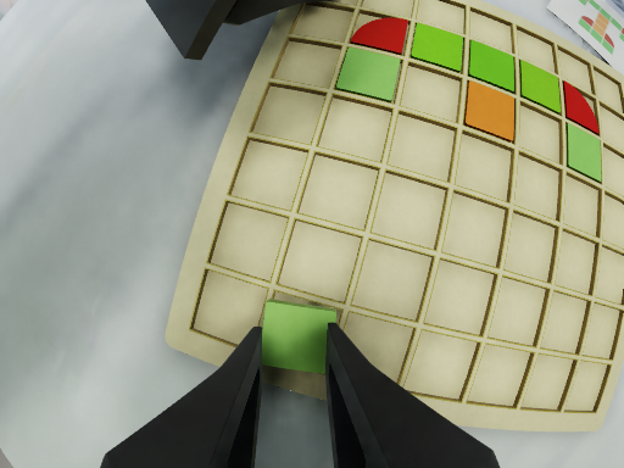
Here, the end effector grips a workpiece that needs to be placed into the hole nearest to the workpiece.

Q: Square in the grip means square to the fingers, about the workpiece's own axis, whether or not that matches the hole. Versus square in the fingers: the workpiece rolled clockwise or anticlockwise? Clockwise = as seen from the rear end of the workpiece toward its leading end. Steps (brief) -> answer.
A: Across its leading end, its midline runs from (263, 330) to (331, 340)
Square in the fingers, that would run from (263, 333) to (331, 336)
So it's rolled about 7° clockwise
So: clockwise

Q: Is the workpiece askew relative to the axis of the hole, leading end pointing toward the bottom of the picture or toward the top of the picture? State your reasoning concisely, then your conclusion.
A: Leading end at (297, 335)
10 mm back along its center line: (295, 346)
If it were straight, that would be at (294, 340)
The difference has a component of 5.8 px toward the bottom of the picture
At about 2.88 px/mm, that's 5.8 / 2.88 = 2.0 mm
Its rear end leans asin(2.0 / 10) = 12° that way, so its leading end points toward the top of the picture
So: up

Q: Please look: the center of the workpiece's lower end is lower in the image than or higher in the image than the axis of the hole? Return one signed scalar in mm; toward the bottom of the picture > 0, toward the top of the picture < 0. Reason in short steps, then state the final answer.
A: Leading end at (297, 335), hole at (299, 332)
Gap along the axis ≈ 4.5 mm
Pushed straight in, it lands at (298, 333)
Its miss has a component of 0.6 px toward the bottom of the picture
Scale that way ≈ 2.57 px/mm
Offset = 0.6 / 2.57 = 0.2 mm
So: +0.2

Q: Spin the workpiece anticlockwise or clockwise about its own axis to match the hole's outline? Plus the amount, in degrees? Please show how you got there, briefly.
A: Across its leading end, its midline runs from (263, 330) to (331, 340)
Matched to the hole, that would run from (264, 326) to (330, 343)
So it's rolled about 7° anticlockwise
So: clockwise, 7°
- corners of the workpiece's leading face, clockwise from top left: (267, 298), (336, 308), (325, 369), (260, 359)
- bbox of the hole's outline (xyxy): [257, 290, 342, 373]
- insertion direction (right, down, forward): [0.06, 0.13, 0.99]
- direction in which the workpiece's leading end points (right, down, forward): [0.01, -0.07, 1.00]
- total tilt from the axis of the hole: 12°
